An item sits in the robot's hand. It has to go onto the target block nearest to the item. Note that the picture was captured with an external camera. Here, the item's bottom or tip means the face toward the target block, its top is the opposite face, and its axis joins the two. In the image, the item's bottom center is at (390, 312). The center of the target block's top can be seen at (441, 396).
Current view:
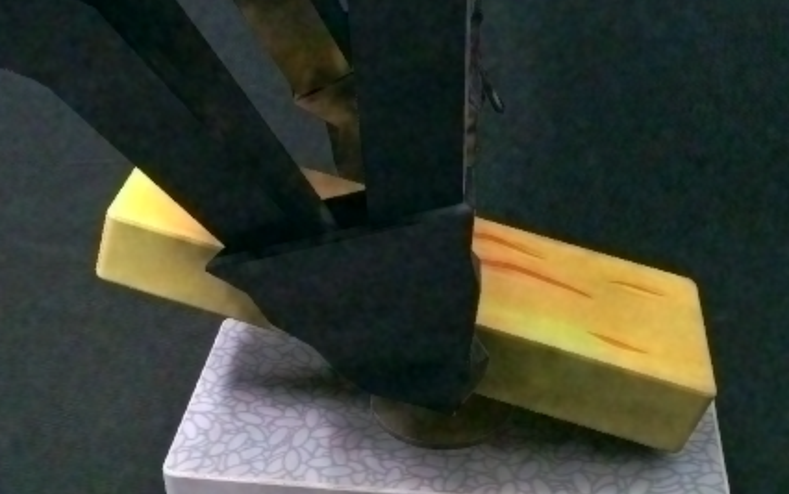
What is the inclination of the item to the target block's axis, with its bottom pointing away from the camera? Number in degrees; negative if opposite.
2
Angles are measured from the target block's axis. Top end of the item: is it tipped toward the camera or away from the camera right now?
toward
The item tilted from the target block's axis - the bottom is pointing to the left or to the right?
Left
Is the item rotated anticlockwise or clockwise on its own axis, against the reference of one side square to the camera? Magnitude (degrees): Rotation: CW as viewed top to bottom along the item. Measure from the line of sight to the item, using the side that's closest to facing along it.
4 degrees anticlockwise
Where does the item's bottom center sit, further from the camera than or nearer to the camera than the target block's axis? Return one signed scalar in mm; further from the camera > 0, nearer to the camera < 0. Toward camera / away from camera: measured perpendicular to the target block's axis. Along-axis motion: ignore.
2.8
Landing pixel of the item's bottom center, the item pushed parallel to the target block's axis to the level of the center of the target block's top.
(392, 383)
